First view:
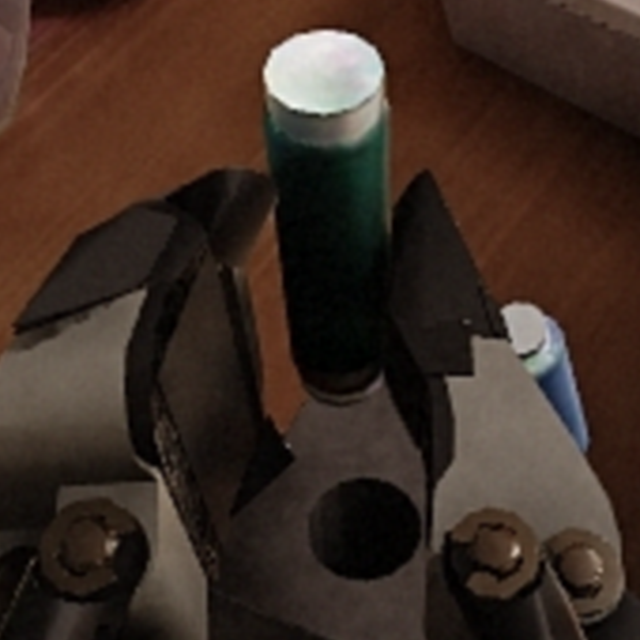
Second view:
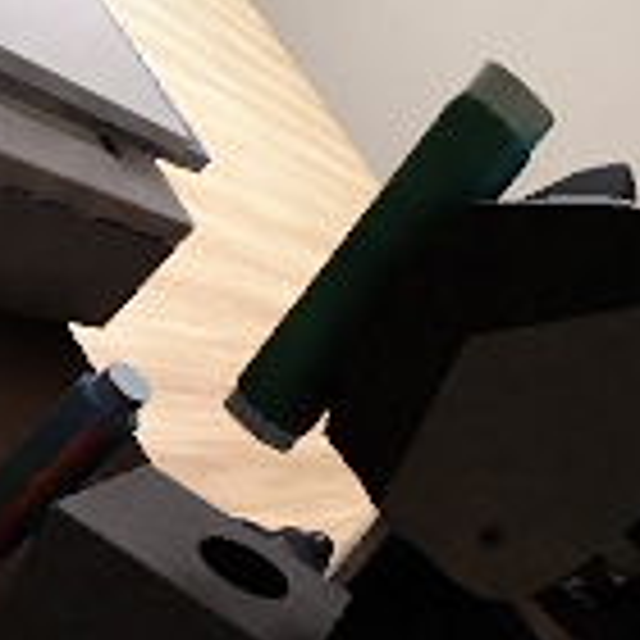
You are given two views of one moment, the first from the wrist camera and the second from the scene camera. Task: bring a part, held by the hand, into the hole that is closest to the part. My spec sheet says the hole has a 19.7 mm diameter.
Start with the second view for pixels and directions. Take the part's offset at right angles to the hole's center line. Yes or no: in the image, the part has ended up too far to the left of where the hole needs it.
Yes
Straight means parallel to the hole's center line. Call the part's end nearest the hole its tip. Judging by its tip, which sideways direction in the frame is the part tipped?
Left
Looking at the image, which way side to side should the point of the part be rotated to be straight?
Right
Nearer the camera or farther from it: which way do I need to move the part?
Farther from it.
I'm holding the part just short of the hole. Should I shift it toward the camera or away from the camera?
I should shift it away from the camera.
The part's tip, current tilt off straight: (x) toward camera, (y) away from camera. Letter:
x
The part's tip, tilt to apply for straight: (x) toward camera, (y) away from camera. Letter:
y
